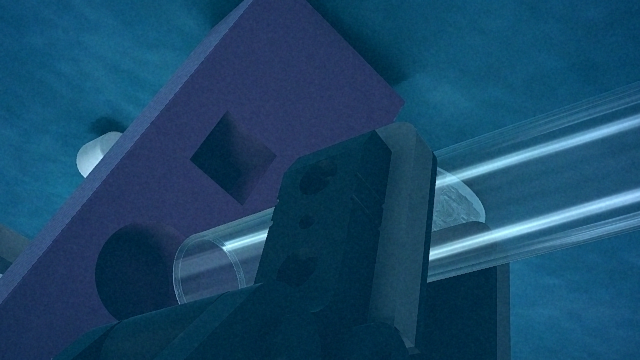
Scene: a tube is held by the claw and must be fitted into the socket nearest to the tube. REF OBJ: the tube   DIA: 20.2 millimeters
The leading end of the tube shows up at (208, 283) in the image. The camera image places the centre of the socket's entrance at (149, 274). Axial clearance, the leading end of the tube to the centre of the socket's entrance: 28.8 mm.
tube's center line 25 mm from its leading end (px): (311, 253)
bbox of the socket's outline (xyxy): [95, 220, 200, 330]
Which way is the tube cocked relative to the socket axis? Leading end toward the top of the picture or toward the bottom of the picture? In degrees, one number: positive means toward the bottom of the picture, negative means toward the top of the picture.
1.0
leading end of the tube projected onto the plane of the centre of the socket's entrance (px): (154, 297)
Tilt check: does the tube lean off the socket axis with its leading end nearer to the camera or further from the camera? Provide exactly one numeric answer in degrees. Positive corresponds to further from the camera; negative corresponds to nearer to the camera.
-23.9
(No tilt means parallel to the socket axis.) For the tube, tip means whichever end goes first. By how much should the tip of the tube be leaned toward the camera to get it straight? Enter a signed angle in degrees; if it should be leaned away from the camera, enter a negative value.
-23.9°
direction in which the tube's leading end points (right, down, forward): [-0.81, 0.29, 0.50]
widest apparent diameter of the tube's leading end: 103 px
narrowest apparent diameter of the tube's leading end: 68 px
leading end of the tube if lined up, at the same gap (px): (202, 257)
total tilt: 23.9°
